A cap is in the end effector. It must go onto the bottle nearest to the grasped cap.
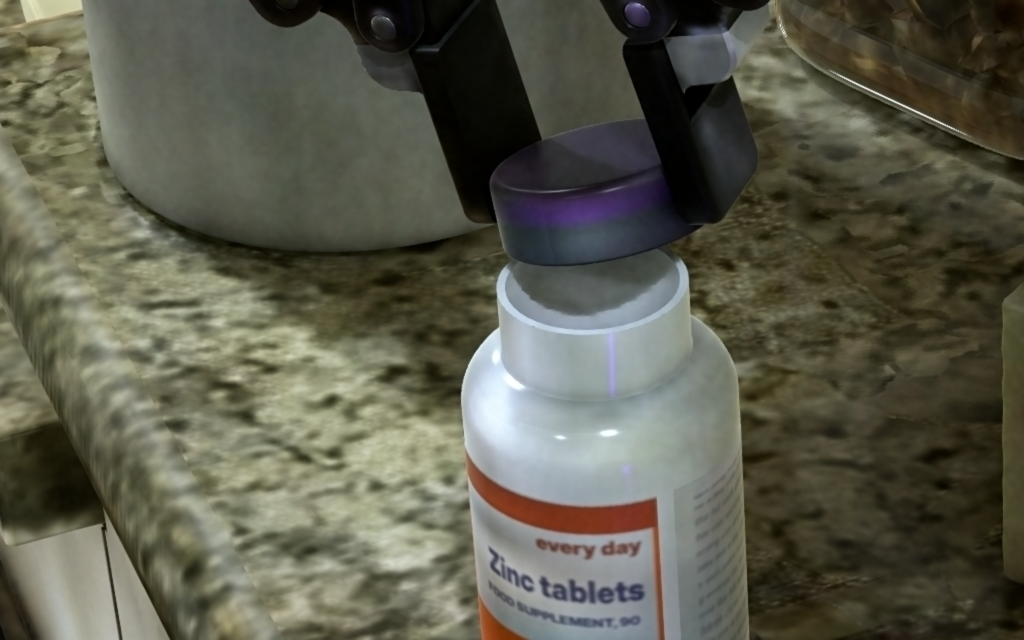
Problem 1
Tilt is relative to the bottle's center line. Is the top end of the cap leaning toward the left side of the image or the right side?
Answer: Left side
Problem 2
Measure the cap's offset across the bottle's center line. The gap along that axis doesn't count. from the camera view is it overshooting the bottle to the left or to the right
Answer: to the right
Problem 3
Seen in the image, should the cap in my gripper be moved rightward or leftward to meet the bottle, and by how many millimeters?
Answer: Leftward, 4.2 mm
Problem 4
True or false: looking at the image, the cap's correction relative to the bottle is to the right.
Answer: False
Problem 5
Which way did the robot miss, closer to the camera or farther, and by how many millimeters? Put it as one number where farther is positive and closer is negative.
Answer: +8.9 mm
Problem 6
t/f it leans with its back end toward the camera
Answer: false
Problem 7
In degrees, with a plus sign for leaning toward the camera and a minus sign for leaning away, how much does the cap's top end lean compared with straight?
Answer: -13°
